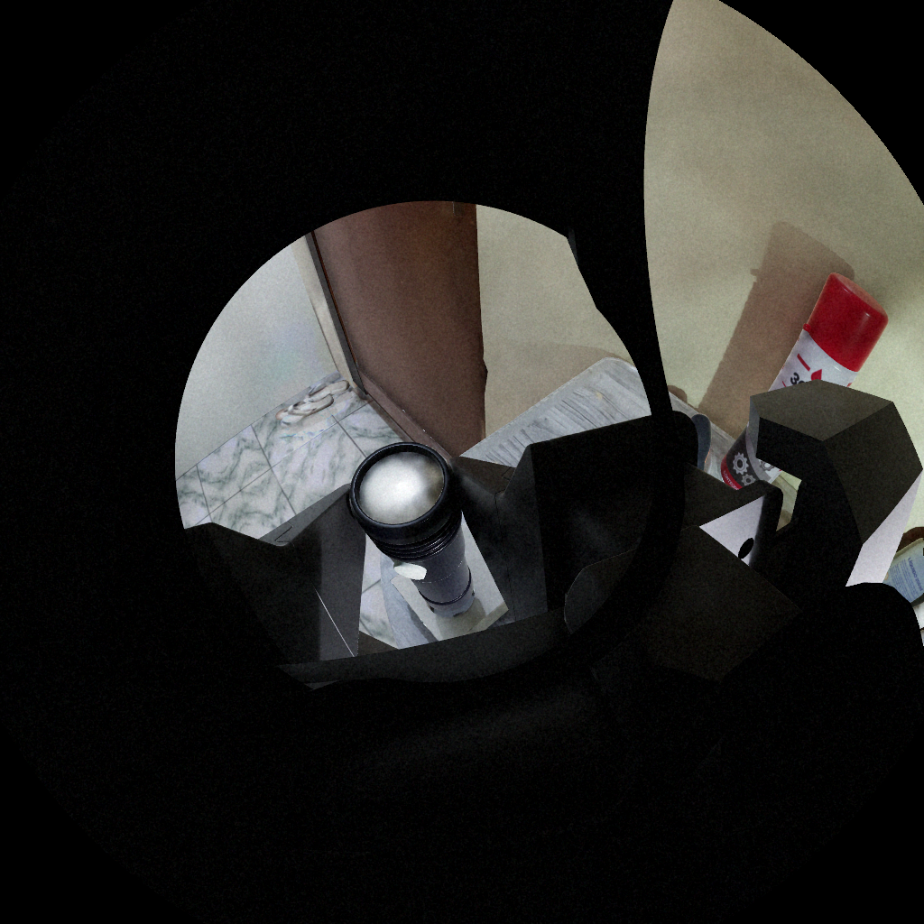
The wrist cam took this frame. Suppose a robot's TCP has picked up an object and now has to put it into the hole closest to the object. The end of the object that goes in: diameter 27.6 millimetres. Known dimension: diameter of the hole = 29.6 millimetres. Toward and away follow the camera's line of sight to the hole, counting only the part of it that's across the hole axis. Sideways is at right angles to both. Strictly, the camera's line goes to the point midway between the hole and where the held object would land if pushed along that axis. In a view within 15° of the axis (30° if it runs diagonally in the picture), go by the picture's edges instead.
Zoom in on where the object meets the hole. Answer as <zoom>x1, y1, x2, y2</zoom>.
<zoom>330, 460, 530, 660</zoom>
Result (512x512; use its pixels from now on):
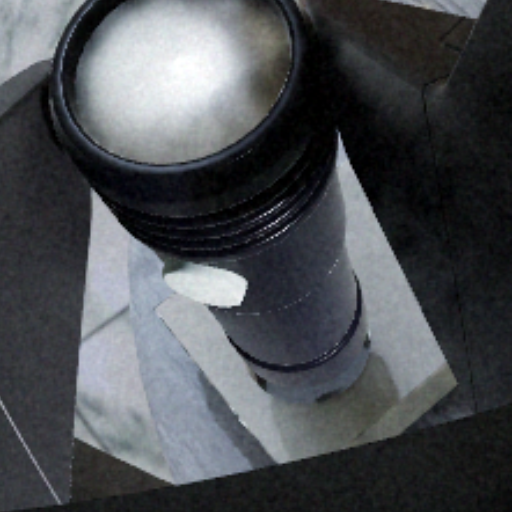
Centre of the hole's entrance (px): (305, 341)
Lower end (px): (300, 324)
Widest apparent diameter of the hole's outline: 130 px
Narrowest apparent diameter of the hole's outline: 122 px
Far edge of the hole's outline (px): (280, 285)
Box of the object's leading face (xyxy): [234, 263, 367, 388]
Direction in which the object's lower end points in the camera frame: [0.09, 0.58, 0.81]
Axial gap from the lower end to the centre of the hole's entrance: 20.6 mm
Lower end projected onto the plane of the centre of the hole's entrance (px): (311, 349)
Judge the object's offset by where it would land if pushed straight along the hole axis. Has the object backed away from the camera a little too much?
No
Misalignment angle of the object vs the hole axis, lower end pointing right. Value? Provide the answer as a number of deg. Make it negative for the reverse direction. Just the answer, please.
+1
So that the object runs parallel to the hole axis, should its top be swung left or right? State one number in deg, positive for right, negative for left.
+1
